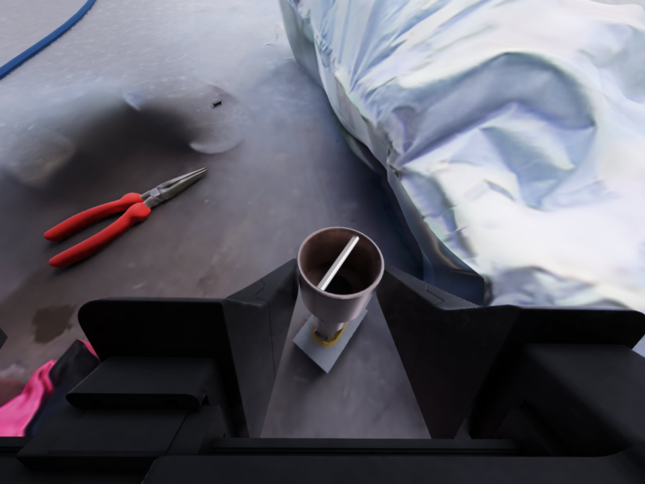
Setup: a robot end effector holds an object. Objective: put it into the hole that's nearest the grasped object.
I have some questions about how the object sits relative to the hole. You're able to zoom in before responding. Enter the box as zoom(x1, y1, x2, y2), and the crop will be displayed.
zoom(220, 200, 440, 420)
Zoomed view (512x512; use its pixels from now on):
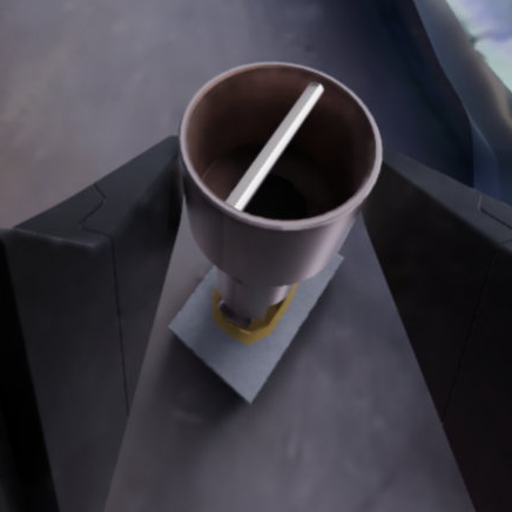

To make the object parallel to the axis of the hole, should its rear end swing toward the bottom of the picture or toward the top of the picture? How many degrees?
Down, 16 degrees

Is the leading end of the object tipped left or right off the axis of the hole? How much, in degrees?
Left, 3 degrees

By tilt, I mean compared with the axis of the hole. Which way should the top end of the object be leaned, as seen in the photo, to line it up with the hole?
Left

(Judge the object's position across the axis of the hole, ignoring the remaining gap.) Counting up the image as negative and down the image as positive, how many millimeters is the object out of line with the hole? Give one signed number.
-1.1 mm

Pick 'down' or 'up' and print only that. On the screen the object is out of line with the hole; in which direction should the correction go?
down

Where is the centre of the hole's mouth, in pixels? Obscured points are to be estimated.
(258, 283)

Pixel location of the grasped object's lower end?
(254, 279)

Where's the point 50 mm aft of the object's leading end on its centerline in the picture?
(264, 222)

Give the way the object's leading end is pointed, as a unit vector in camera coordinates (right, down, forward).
[-0.03, 0.65, 0.76]

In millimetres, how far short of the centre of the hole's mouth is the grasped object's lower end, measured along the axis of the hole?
Unclear when looking along the axis: about 1 to 20 mm. A look from the side would help.

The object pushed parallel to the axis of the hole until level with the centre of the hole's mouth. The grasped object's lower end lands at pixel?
(254, 280)
